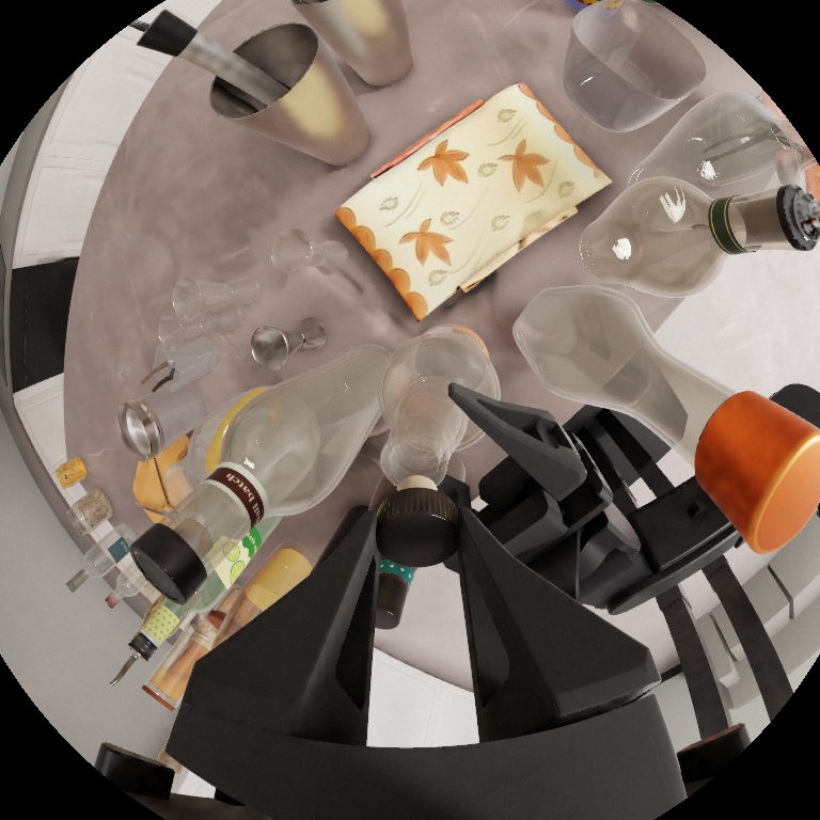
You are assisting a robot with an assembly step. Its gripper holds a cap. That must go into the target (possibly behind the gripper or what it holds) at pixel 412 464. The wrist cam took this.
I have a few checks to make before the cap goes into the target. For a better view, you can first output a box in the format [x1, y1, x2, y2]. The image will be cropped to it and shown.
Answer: [350, 400, 510, 560]
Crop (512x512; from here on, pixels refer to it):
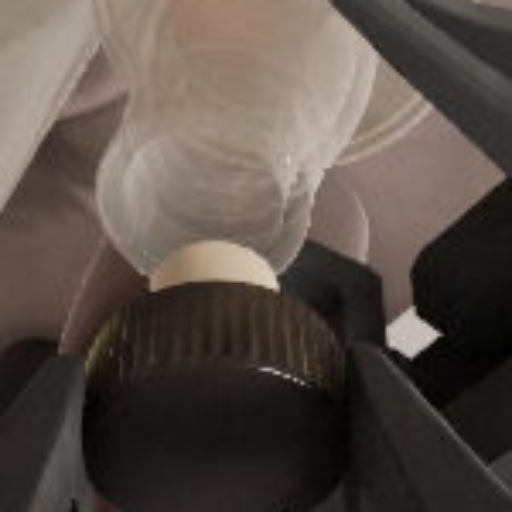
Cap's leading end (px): (213, 287)
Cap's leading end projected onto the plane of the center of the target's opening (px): (237, 207)
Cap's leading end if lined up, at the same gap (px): (170, 287)

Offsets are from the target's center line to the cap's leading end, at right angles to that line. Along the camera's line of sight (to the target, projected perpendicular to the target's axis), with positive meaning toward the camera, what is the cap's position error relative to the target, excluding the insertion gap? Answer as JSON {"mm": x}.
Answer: {"mm": 2.0}

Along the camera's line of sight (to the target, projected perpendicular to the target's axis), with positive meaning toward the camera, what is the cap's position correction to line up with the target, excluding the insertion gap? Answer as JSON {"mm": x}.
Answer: {"mm": -2.0}
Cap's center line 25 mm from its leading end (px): (216, 444)
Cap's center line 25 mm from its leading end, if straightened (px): (169, 425)

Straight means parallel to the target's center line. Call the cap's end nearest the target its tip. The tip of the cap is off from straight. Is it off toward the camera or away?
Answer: toward

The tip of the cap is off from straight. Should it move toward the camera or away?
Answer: away

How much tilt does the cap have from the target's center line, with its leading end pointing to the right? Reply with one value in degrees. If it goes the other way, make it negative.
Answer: -12

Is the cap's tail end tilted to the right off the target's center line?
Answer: Yes
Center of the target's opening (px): (199, 207)

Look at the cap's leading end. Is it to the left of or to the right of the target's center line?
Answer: Right

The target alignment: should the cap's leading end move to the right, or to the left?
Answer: Left
